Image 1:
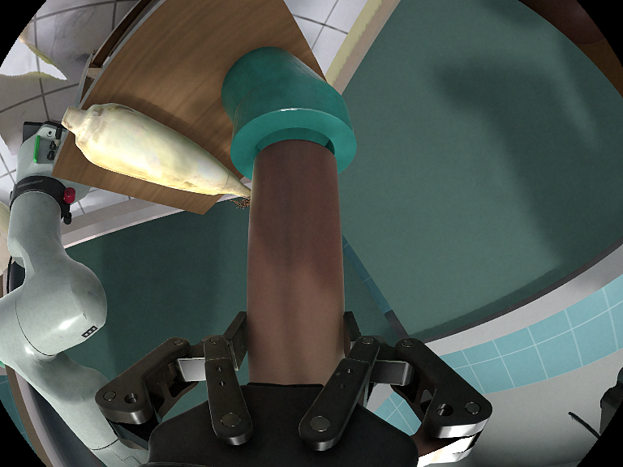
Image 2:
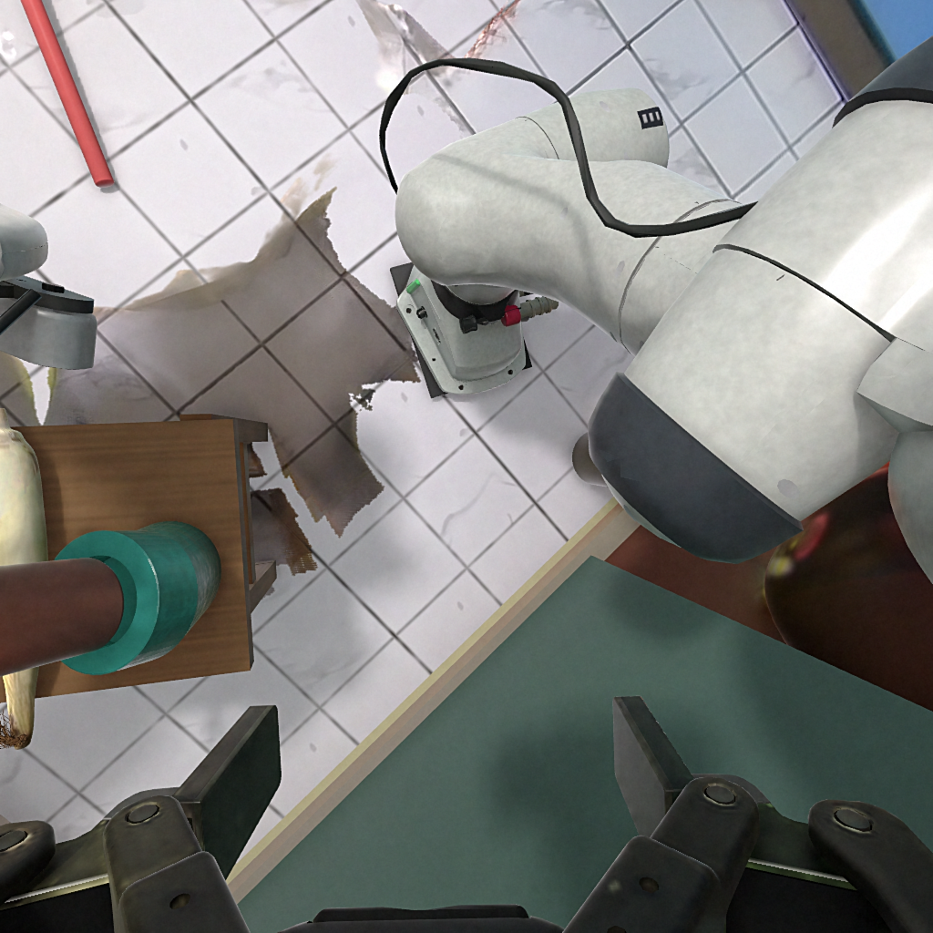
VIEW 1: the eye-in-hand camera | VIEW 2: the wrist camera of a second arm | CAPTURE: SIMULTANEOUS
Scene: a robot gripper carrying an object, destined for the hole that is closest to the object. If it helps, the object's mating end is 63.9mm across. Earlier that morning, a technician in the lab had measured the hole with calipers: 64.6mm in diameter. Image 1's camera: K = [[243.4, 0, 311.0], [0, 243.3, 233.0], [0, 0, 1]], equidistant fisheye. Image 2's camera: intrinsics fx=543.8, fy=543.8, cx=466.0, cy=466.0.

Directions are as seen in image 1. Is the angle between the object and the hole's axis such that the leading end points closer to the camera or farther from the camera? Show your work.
If it were straight, the object would be seen about 53° from end-on
It's seen about 58° from end-on
Its rear end leans 58 - 53 = 5° farther from the camera, so its leading end points closer to the camera
=> Closer
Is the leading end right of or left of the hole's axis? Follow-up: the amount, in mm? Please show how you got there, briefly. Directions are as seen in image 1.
Leading end at (295, 162), hole at (293, 156)
Gap along the axis ≈ 5.8 mm
Pushed straight in, it lands at (294, 156)
Its miss has a component of 0.9 px right
Scale that way ≈ 1.27 px/mm
Offset = 0.9 / 1.27 = 0.7 mm
=> 0.7 mm right
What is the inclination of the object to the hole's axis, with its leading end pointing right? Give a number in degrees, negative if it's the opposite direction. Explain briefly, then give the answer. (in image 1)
Leading end at (295, 162)
50 mm back along its center line: (295, 223)
If it were straight, that would be at (299, 221)
The difference has a component of 5.1 px left
At about 1.45 px/mm, that's 5.1 / 1.45 = 3.5 mm
Its rear end leans asin(3.5 / 50) = 4° that way, so its leading end points right
=> 4
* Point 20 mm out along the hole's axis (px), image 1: (295, 177)
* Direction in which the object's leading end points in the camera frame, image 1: [-0.02, -0.97, 0.26]
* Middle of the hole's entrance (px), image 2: (97, 601)
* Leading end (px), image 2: (90, 603)
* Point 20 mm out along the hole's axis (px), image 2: (71, 605)
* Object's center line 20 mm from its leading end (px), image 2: (61, 609)
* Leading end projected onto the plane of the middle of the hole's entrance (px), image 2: (97, 602)
